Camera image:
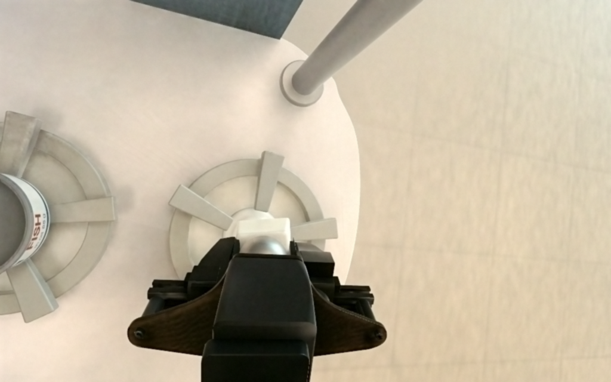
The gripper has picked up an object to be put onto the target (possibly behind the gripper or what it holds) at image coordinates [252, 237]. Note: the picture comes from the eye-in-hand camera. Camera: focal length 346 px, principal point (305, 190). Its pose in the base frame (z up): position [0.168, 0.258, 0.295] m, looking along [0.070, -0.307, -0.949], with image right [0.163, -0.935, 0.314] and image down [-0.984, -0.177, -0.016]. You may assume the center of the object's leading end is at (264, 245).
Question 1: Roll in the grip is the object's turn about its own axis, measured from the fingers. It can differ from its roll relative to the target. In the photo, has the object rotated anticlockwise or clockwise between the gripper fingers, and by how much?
It has rotated 6.7° anticlockwise between the fingers.
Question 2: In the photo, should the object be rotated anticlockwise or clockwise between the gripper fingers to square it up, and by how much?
It should be rotated 6.7° clockwise between the fingers.
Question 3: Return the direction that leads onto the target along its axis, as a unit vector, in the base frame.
[0.00, 0.00, -1.00]
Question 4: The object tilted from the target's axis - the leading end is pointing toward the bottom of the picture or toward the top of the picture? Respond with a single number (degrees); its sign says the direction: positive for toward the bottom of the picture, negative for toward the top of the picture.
1.3
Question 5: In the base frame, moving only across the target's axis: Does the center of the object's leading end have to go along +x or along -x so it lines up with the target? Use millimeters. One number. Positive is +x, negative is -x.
0.1
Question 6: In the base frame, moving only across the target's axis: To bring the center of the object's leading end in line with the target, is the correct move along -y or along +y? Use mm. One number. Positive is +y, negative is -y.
0.2
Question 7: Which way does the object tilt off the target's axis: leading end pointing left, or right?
Right
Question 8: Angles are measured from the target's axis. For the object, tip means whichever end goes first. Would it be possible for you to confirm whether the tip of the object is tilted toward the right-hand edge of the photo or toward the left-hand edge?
It is tilted toward the right-hand edge.
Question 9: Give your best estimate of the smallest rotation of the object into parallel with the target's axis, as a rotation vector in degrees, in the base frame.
[12, 1, 0]
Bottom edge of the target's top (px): (252, 258)
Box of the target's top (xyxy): [231, 216, 273, 258]
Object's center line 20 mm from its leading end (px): (264, 248)
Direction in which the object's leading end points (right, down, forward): [-0.10, 0.04, 0.99]
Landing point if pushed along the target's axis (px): (252, 237)
